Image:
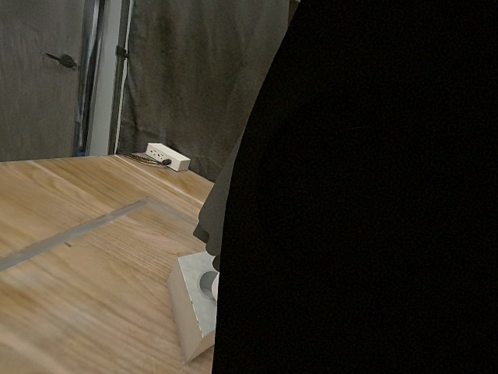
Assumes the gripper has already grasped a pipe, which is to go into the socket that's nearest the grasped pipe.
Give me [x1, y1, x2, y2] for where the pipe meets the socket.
[160, 250, 270, 360]
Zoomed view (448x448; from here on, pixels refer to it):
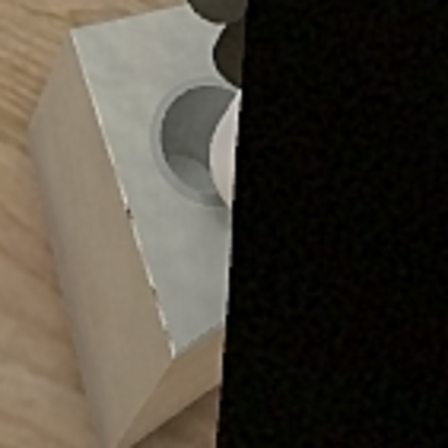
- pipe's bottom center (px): [263, 159]
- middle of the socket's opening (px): [214, 136]
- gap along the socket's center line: 16.1 mm
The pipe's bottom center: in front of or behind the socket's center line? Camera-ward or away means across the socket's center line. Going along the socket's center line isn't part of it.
in front
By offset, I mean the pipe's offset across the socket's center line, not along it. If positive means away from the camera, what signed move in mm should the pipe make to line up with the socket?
+8.9 mm
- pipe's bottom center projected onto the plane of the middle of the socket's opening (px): [243, 191]
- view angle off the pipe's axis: 33°
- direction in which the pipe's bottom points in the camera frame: [-0.44, 0.79, 0.42]
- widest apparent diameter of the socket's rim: 112 px
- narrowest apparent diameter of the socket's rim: 102 px
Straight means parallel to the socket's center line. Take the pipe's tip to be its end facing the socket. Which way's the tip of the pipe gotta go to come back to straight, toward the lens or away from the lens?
Toward
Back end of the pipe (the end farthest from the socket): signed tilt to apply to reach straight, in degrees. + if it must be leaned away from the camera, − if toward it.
6°
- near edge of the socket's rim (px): [183, 183]
